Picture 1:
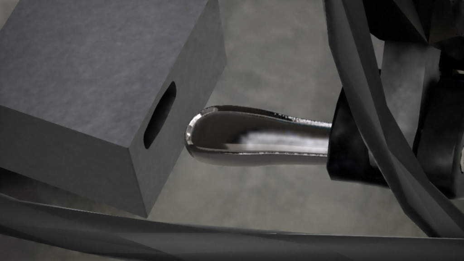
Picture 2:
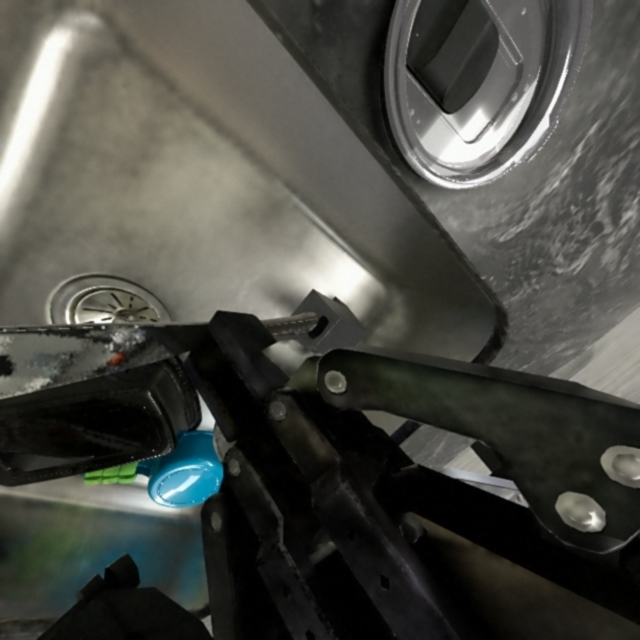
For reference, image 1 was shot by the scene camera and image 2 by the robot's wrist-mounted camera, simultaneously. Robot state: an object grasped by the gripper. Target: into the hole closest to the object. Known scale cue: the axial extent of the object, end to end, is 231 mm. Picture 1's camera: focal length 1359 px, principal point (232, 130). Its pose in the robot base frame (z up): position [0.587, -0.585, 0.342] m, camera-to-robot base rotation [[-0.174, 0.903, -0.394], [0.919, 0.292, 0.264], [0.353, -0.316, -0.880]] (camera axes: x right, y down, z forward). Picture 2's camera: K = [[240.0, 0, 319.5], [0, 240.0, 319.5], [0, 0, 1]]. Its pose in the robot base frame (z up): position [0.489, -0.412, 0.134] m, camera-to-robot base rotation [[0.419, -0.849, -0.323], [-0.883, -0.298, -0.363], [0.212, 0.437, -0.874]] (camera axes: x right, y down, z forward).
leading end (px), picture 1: (190, 132)
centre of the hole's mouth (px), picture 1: (160, 115)
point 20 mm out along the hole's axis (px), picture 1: (216, 133)
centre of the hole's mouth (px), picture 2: (318, 327)
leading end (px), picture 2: (312, 322)
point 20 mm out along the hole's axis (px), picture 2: (304, 322)
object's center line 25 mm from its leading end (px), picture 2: (301, 324)
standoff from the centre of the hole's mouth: 12 mm
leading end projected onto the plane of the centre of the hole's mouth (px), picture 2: (320, 325)
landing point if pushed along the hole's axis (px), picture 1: (156, 120)

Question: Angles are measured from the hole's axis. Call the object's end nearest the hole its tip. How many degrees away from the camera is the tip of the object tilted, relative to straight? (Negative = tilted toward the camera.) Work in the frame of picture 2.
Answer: 21°

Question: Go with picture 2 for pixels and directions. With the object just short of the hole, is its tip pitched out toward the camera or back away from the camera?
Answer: Back away from the camera

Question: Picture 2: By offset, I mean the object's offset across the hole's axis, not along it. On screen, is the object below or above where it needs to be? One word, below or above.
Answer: above

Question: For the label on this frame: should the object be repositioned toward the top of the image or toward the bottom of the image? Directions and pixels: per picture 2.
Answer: Bottom

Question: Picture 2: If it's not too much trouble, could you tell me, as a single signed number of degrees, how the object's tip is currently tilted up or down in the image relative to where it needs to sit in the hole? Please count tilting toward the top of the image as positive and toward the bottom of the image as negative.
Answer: +9°

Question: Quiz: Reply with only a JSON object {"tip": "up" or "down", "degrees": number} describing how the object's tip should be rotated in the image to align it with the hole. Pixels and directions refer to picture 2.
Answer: {"tip": "down", "degrees": 9}

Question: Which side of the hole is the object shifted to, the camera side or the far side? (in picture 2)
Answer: The camera side, 2 mm.

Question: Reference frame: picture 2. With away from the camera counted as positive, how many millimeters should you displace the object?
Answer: 2 mm
